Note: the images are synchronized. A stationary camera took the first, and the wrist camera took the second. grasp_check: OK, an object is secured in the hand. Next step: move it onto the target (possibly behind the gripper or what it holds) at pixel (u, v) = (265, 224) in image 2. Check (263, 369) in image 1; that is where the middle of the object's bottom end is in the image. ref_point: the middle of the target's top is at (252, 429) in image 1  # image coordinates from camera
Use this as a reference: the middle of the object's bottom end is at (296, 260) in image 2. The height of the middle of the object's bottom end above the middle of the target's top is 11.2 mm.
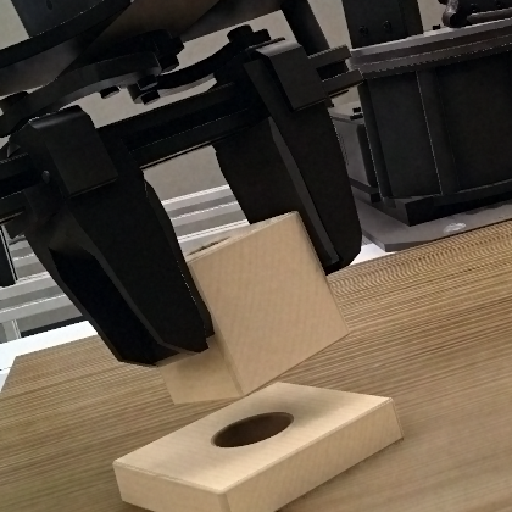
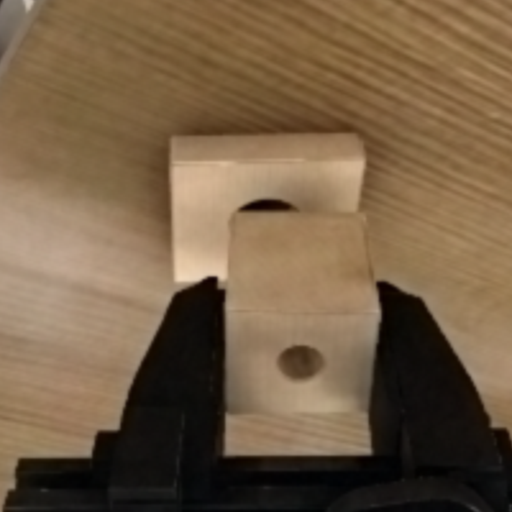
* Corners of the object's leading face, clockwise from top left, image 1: (173, 406), (279, 345), (353, 332), (244, 398)
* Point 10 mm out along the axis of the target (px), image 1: (240, 386)
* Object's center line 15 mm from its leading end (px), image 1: (235, 307)
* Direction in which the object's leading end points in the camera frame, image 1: [0.38, 0.92, 0.13]
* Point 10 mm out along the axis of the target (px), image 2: (268, 257)
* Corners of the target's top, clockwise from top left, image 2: (168, 163), (367, 158), (349, 276), (173, 284)
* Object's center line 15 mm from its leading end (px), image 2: (298, 309)
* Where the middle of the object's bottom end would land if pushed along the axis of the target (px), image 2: (291, 222)
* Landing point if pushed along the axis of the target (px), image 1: (275, 417)

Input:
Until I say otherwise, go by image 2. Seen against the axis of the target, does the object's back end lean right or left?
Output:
Left

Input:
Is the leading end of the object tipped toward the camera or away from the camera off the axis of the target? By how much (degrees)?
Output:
9° away

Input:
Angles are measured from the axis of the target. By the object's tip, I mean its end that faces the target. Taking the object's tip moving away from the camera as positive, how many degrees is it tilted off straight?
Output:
9°

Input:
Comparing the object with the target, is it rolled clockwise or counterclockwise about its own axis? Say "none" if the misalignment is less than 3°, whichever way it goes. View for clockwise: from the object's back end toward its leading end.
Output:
none

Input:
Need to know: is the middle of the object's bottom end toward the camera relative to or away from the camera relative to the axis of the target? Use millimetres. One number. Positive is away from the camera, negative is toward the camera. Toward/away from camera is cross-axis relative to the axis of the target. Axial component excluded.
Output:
0.6

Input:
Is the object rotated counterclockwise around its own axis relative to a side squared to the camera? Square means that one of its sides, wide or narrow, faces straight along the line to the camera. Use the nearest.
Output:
No

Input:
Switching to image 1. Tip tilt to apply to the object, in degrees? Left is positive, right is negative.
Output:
+9°

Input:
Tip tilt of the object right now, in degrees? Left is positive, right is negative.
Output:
-9°

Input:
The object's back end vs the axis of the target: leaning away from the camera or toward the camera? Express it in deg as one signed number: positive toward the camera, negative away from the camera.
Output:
-5
